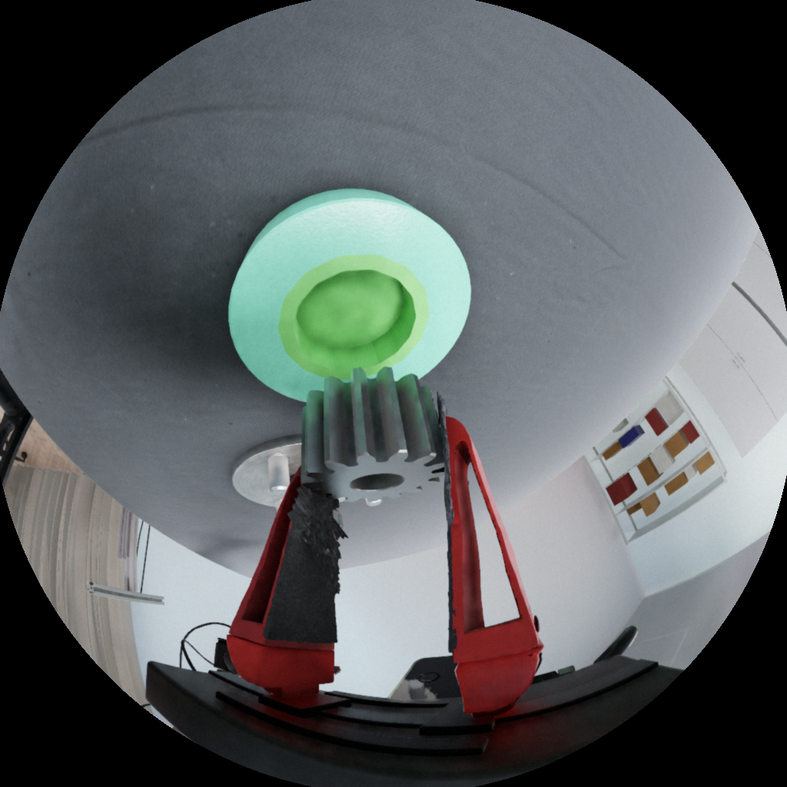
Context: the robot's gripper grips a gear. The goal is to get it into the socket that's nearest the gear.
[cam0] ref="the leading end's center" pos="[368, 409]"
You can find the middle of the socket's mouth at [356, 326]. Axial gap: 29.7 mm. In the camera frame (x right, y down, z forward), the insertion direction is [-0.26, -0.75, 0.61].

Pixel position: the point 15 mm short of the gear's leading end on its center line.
[373, 450]
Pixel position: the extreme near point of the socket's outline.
[342, 271]
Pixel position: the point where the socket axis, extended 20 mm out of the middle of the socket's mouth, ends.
[366, 362]
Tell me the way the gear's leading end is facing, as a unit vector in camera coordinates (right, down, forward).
[-0.14, -0.80, 0.59]
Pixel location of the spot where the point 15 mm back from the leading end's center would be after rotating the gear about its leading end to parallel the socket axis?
[379, 448]
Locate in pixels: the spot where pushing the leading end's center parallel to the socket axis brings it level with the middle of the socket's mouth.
[353, 350]
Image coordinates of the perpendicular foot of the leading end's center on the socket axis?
[373, 384]
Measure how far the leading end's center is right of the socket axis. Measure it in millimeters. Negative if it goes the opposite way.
-4
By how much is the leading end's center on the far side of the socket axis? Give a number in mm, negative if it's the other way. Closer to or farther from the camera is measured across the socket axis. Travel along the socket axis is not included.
11
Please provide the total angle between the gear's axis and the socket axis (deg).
8
